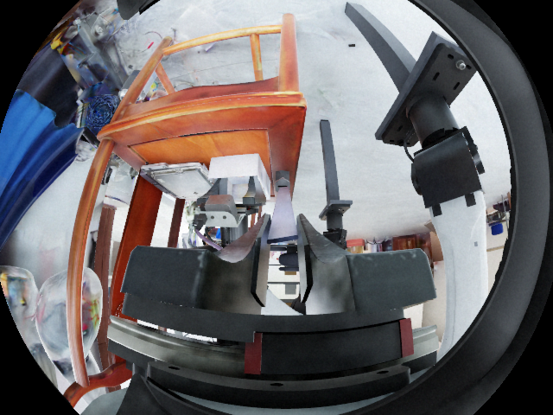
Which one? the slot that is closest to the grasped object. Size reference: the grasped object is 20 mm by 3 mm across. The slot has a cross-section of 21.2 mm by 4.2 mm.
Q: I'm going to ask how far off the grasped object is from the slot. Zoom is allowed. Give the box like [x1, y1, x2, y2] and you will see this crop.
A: [230, 130, 330, 230]
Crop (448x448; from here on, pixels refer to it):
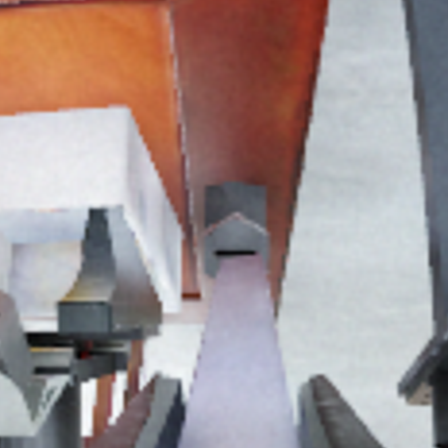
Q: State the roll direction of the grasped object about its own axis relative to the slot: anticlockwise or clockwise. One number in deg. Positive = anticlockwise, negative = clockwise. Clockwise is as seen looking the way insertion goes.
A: 11
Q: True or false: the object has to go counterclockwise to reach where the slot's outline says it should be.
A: False.
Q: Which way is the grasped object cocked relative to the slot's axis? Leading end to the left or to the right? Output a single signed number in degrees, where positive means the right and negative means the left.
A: 1
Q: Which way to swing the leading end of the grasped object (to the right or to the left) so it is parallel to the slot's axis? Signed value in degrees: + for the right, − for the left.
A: -1
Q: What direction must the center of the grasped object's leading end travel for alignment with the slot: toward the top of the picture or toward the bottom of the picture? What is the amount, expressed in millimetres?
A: 2 mm up
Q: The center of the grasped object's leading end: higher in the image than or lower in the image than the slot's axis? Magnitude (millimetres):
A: 2 mm lower
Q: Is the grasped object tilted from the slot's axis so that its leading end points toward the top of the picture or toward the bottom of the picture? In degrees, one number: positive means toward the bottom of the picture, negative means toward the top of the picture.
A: 1
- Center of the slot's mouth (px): (235, 254)
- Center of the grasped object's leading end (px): (241, 259)
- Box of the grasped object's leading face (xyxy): [219, 253, 262, 265]
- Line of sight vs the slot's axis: 7°
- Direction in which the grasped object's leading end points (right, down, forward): [0.04, -0.21, 0.98]
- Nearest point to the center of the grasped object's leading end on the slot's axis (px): (235, 255)
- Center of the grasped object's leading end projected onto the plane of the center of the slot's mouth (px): (241, 259)
